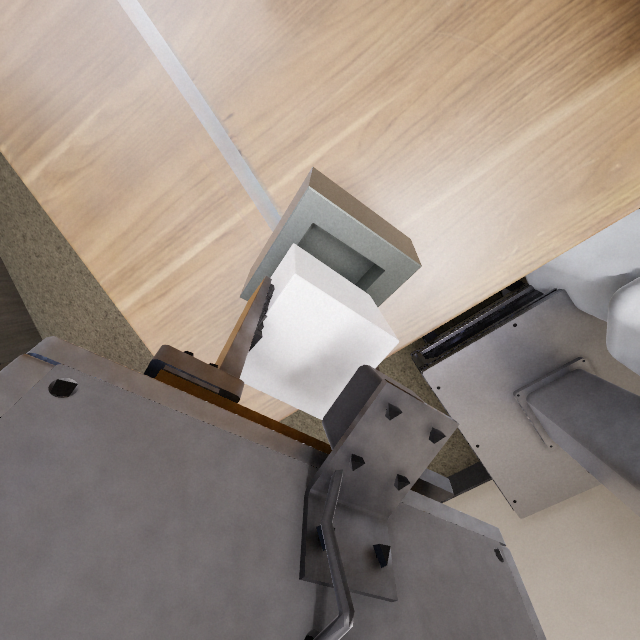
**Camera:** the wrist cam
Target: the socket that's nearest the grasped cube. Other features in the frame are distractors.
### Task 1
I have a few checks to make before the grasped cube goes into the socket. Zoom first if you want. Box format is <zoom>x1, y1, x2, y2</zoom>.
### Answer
<zoom>210, 160, 500, 450</zoom>
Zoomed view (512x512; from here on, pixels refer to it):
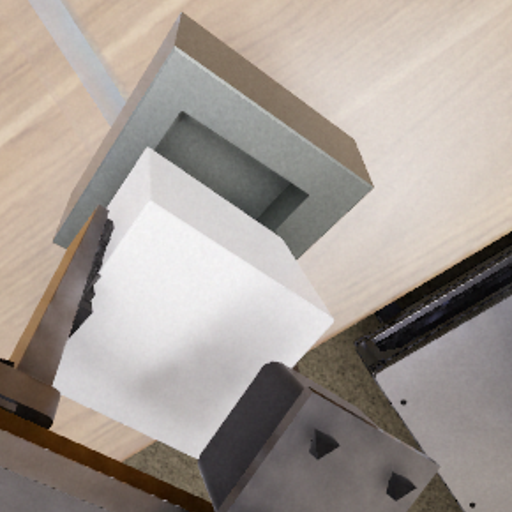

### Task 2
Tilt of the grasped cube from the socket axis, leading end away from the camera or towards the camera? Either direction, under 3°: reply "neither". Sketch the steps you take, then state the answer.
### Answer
Leading end at (170, 259)
50 mm back along its center line: (178, 323)
If it were straight, that would be at (159, 355)
The difference has a component of 28.2 px towards the camera
At about 2.06 px/mm, that's 28.2 / 2.06 = 13.7 mm
Its rear end leans asin(13.7 / 50) = 16° that way, so its leading end points away from the camera
=> away

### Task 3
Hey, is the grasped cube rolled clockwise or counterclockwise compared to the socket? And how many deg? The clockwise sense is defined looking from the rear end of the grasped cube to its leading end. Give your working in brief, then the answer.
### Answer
Across its leading end, its midline runs from (100, 216) to (234, 298)
Matched to the socket, that would run from (98, 219) to (235, 296)
So it's rolled about 2° clockwise
=> clockwise, 2°

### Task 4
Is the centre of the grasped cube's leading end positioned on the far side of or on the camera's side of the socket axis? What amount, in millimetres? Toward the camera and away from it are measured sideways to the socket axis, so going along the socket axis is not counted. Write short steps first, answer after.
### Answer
Leading end at (170, 259), socket at (203, 210)
Gap along the axis ≈ 31.6 mm
Pushed straight in, it lands at (175, 215)
Its miss has a component of 7.3 px away from the camera
Scale that way ≈ 1.87 px/mm
Offset = 7.3 / 1.87 = 3.9 mm
=> far side, 3.9 mm

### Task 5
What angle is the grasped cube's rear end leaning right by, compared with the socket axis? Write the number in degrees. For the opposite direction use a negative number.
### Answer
6

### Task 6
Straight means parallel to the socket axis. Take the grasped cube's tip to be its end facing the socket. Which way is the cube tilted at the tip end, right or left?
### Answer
Left

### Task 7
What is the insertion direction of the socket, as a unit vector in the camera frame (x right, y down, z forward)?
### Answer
[0.04, -0.67, 0.75]

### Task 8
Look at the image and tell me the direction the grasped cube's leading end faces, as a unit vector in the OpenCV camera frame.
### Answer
[-0.09, -0.44, 0.89]

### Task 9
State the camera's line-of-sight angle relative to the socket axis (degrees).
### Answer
34°

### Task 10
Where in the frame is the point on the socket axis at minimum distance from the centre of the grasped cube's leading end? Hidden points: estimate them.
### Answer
(201, 254)
